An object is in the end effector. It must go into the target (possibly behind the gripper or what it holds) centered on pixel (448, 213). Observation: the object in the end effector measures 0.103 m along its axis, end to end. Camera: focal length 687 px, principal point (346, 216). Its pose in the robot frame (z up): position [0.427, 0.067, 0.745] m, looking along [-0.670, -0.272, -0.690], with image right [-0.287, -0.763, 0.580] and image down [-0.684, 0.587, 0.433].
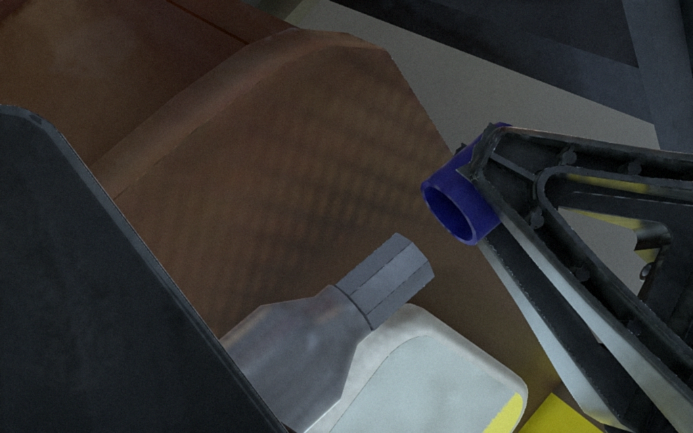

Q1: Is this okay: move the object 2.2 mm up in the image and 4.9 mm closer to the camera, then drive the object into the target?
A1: Not yet. Swing the object's back end 4° farther from the camera, pivoting on its leading end. Then make that move, and guide it straight in.

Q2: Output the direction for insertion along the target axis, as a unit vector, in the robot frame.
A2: [0.06, -1.00, 0.04]

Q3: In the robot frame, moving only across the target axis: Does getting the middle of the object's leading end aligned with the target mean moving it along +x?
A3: yes

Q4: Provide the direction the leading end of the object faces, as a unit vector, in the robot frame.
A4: [0.02, -1.00, -0.03]

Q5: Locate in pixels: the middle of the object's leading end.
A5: (412, 256)

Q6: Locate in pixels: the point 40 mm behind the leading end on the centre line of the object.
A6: (275, 377)

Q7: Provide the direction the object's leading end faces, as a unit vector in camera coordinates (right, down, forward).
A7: [0.74, -0.61, 0.28]

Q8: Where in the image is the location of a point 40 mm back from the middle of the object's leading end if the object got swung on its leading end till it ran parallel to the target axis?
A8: (272, 374)

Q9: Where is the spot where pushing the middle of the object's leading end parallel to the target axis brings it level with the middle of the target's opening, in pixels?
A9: (449, 225)
